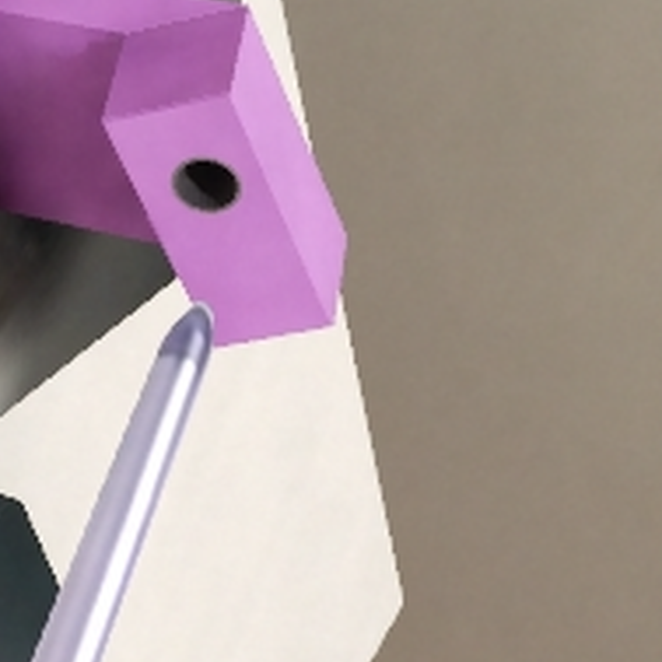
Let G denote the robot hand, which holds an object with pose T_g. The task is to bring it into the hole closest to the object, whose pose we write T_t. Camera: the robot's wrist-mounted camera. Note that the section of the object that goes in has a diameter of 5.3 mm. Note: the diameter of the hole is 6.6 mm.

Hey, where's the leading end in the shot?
[202, 310]
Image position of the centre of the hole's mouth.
[206, 185]
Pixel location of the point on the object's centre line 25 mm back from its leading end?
[147, 450]
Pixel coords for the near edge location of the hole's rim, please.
[211, 161]
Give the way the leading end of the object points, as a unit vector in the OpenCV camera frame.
[0.17, -0.52, 0.83]
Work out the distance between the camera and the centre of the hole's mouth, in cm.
23.2 cm
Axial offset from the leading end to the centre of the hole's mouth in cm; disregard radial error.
1.20 cm
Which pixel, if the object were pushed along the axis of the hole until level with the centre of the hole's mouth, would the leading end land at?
[217, 236]
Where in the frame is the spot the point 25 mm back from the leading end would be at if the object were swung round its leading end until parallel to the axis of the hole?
[166, 485]
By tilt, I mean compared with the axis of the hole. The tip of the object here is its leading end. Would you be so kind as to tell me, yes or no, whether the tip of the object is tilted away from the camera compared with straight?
Yes
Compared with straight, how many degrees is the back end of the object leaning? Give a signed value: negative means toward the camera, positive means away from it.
-9°
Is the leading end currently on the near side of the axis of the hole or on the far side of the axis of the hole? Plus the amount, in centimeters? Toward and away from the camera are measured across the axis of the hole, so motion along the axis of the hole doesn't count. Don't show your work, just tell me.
0.66 cm to the far side
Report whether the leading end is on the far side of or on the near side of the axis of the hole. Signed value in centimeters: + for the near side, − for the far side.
-0.66
